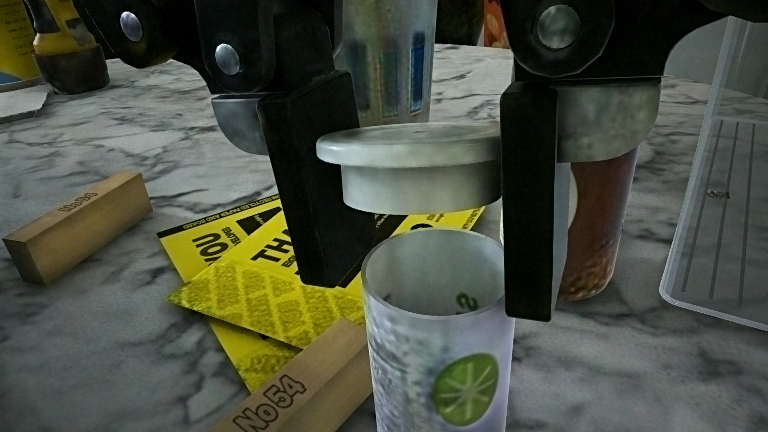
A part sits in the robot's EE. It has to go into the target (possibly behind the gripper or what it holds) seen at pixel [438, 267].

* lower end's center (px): [421, 194]
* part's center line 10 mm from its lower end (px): [419, 136]
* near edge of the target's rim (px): [440, 316]
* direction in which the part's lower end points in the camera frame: [0.05, 0.96, 0.26]
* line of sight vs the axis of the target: 54°
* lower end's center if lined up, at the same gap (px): [438, 193]
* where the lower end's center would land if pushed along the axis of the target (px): [423, 268]
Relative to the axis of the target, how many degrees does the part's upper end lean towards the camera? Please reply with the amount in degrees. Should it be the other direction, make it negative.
-15
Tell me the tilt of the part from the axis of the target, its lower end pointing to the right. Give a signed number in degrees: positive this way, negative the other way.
1
